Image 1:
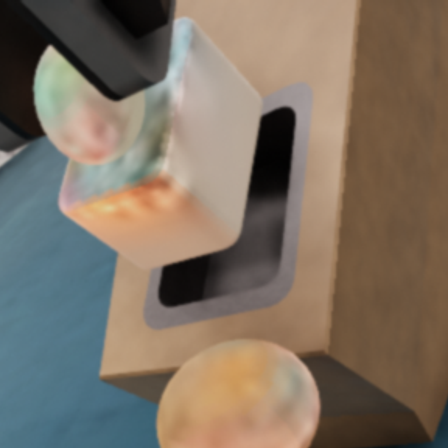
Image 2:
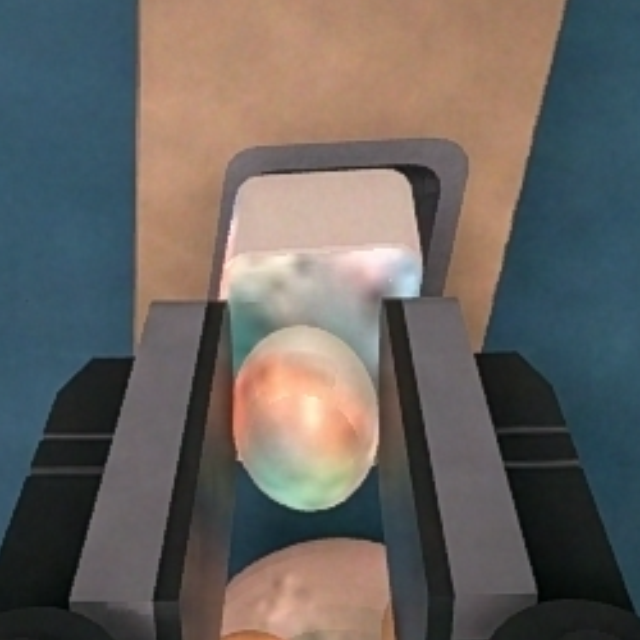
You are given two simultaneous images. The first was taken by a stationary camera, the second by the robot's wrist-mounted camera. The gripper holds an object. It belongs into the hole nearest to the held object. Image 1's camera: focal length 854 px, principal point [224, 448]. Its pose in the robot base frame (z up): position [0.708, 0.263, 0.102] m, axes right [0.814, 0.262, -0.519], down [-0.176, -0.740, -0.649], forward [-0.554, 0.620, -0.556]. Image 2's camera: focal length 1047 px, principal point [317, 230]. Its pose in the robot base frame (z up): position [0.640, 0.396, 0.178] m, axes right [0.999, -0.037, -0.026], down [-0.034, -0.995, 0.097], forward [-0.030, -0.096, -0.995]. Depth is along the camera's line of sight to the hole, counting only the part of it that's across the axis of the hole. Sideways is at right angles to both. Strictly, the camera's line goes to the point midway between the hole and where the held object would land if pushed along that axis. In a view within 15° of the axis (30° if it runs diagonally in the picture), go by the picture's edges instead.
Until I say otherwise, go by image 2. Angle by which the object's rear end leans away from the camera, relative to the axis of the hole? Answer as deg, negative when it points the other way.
-4
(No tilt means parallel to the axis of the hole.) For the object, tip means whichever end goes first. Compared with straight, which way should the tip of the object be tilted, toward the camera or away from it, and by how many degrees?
Toward the camera, 4°
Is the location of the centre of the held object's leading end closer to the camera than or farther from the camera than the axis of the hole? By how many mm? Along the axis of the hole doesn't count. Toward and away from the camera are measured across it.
2.9 mm closer
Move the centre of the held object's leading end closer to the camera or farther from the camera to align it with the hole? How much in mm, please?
2.9 mm farther
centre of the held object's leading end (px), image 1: [202, 187]
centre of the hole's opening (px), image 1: [224, 208]
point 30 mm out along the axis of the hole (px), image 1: [97, 109]
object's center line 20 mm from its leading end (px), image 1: [119, 113]
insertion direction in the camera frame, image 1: [0.58, 0.23, 0.78]
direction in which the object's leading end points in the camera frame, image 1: [0.58, 0.31, 0.75]
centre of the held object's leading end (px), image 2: [308, 267]
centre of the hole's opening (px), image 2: [326, 270]
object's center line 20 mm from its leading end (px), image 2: [305, 366]
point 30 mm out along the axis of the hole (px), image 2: [326, 443]
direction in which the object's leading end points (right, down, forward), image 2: [0.01, -0.48, 0.88]
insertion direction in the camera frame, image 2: [0.01, -0.55, 0.84]
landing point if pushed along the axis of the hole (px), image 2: [309, 250]
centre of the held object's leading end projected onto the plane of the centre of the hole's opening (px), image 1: [215, 197]
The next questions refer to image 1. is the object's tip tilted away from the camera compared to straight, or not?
no
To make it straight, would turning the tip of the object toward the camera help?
No
